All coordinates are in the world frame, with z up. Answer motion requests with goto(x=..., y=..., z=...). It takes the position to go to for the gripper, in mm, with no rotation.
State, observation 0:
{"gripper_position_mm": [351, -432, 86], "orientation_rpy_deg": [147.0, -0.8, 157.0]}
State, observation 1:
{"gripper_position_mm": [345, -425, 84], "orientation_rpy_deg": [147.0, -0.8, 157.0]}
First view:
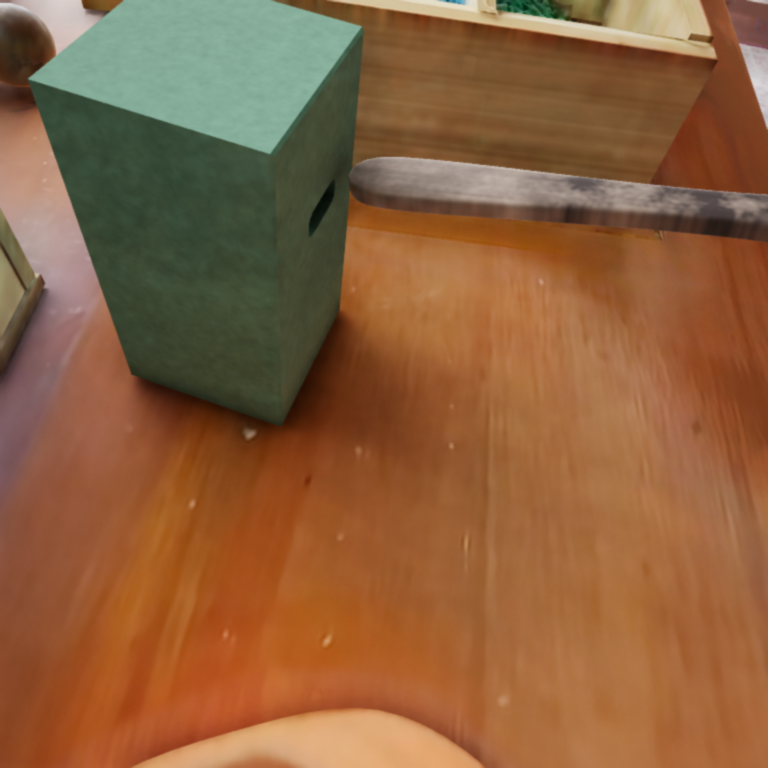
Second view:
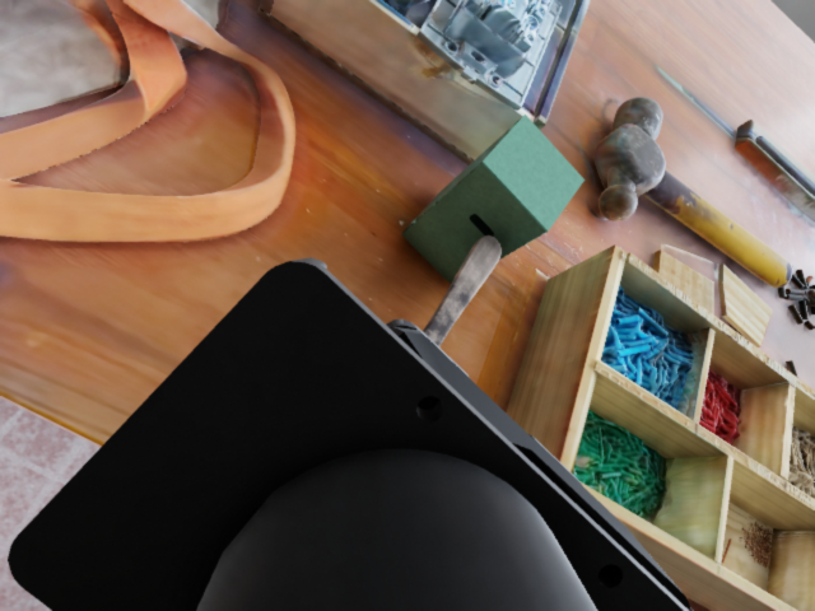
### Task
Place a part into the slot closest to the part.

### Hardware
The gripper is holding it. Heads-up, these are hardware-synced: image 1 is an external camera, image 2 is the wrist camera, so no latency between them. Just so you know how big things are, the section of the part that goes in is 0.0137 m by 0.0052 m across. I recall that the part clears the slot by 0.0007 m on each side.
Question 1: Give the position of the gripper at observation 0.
[351, -432, 86]

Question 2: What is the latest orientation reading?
[147.0, -0.8, 157.0]

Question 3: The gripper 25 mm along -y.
goto(x=345, y=-450, z=84)
